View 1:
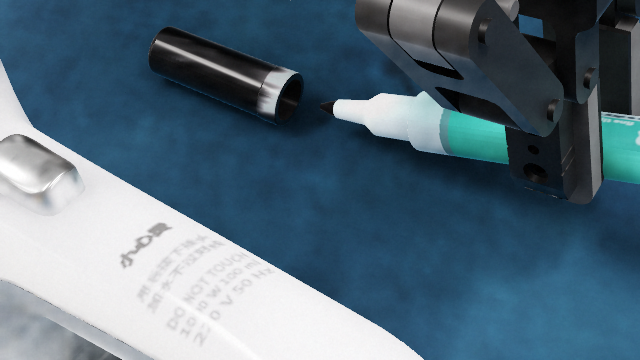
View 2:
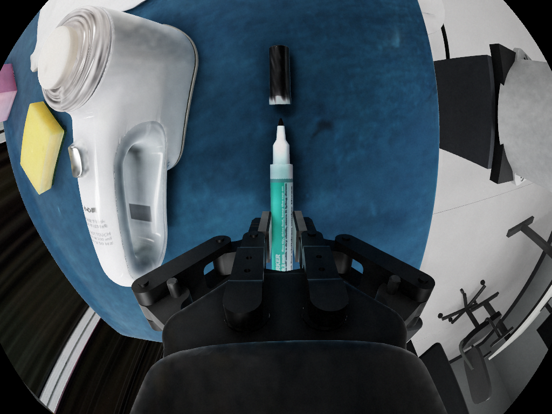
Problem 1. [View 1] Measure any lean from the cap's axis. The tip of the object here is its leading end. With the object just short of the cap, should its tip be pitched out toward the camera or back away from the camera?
Out toward the camera
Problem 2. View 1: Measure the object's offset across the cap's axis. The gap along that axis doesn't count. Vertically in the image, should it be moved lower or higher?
Lower
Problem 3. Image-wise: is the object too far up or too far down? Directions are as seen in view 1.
Too far up
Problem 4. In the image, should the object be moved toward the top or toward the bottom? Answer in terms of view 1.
Bottom
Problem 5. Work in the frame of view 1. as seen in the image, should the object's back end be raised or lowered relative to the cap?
it should be lowered.
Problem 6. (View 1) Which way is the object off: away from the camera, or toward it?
toward
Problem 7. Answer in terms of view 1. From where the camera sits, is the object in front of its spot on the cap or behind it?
in front
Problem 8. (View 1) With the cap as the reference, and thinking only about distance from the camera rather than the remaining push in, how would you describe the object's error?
Closer to the camera than the target
